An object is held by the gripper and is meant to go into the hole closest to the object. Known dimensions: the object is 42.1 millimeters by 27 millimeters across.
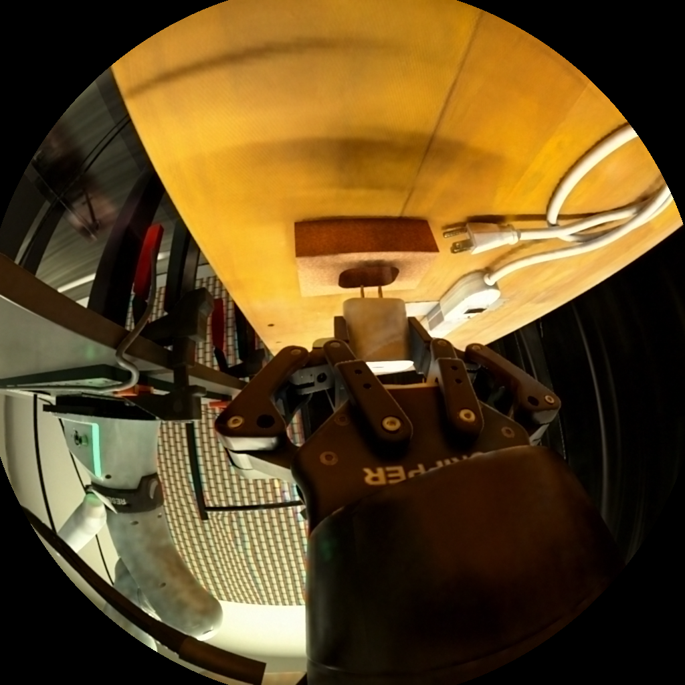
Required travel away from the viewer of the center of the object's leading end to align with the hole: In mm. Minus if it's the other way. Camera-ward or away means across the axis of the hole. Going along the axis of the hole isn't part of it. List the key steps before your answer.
Leading end at [370, 286], hole at [368, 278]
Gap along the axis ≈ 7.9 mm
Pushed straight in, it lands at [368, 277]
Its miss has a component of 1.0 px toward the viewer
Scale that way ≈ 0.67 px/mm
Offset = 1.0 / 0.67 = 1.5 mm
So: 1.5
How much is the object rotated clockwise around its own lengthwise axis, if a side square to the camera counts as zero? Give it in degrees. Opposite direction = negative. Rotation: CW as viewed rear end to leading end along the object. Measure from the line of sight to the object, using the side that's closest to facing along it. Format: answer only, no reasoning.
13
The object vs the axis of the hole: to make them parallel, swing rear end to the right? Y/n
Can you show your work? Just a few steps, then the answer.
Leading end at [370, 286]
50 mm back along its center line: [377, 355]
If it were straight, that would be at [383, 355]
The difference has a component of 5.9 px to the left
At about 1.57 px/mm, that's 5.9 / 1.57 = 3.8 mm
Its rear end leans asin(3.8 / 50) = 4° that way, so its leading end points to the right
So: Yes
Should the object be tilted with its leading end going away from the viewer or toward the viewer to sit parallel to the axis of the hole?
Toward
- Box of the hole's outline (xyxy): [338, 266, 399, 288]
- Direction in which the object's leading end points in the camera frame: [-0.04, -0.95, 0.31]
